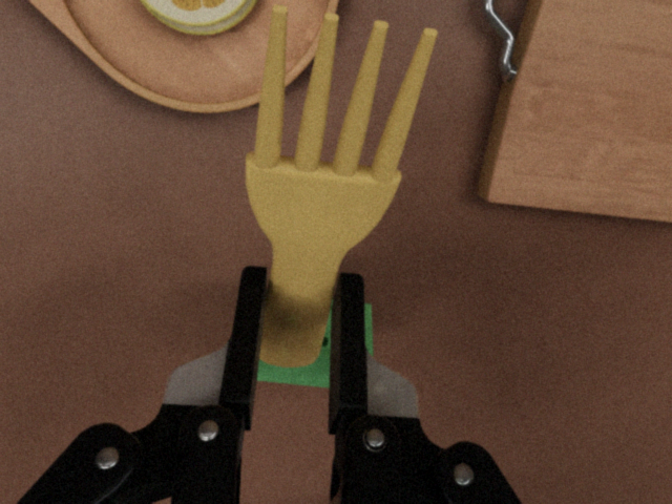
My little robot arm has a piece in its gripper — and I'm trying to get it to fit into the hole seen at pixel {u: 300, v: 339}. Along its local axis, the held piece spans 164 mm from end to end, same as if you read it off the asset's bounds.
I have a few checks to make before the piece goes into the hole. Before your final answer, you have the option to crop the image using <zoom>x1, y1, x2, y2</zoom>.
<zoom>190, 230, 420, 460</zoom>
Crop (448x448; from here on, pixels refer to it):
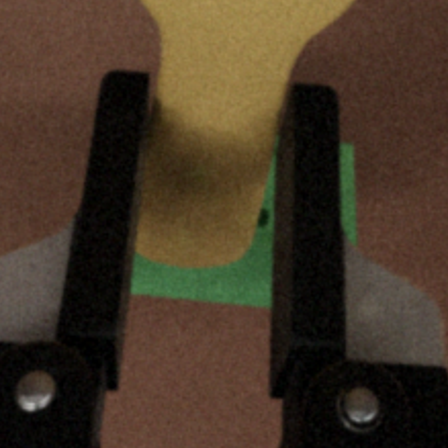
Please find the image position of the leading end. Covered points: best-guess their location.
(186, 260)
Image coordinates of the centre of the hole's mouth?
(215, 212)
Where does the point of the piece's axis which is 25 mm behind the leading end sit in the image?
(193, 227)
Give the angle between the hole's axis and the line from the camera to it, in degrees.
29
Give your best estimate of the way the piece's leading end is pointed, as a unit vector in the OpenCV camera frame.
[-0.15, 0.46, 0.88]
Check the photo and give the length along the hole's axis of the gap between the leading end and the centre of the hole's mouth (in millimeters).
2
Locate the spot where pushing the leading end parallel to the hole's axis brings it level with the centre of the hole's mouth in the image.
(185, 264)
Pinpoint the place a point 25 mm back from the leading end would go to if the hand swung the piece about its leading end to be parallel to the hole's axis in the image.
(204, 205)
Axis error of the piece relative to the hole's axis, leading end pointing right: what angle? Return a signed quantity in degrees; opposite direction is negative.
1
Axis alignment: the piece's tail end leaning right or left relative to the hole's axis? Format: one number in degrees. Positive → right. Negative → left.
-1
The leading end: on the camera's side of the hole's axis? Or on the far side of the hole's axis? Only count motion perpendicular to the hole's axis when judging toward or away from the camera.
camera's side
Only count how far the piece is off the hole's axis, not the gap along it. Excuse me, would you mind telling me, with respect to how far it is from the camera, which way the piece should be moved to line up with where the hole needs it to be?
Farther from the camera
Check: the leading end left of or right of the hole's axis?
left
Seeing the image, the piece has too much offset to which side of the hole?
The left
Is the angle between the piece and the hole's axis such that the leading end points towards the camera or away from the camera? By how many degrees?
11 degrees away
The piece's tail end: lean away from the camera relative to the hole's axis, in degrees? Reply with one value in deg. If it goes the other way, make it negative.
-11
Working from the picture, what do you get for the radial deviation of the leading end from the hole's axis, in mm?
15
